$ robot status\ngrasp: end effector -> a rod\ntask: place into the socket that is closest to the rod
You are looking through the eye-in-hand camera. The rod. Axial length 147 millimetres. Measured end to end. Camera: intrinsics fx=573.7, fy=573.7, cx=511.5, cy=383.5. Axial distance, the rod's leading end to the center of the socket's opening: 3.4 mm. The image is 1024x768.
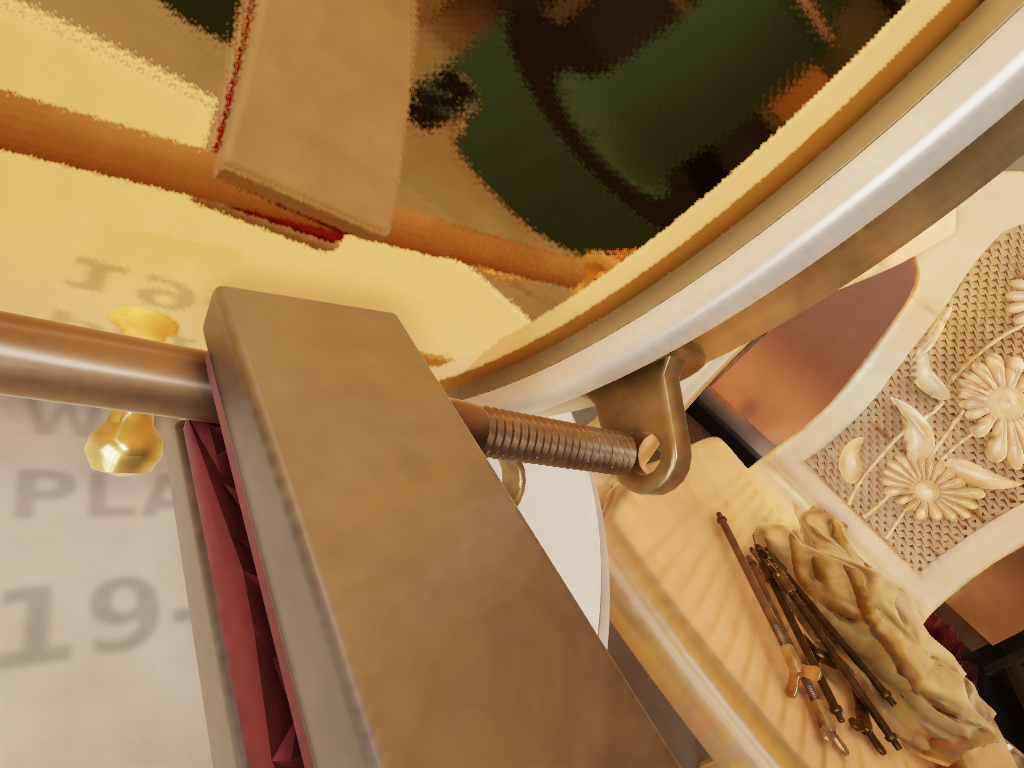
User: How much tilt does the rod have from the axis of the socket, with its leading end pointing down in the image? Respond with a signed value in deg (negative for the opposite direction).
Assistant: 1
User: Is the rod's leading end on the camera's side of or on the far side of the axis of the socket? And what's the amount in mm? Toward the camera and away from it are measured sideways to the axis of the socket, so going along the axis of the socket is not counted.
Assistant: far side, 0.3 mm
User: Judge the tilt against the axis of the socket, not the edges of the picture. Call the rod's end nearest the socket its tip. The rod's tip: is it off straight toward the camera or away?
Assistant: Toward, by 7°.
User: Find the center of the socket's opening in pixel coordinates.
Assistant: x=640, y=452
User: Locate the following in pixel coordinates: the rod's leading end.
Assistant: x=624, y=454
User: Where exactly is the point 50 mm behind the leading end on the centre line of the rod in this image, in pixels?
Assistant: x=266, y=395
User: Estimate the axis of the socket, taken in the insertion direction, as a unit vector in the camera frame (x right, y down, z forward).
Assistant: [0.74, 0.17, 0.65]
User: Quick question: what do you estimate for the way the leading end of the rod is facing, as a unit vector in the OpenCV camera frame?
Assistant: [0.81, 0.18, 0.55]
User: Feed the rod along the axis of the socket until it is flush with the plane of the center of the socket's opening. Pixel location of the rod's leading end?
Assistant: x=638, y=456
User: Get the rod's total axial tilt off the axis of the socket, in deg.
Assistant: 7°
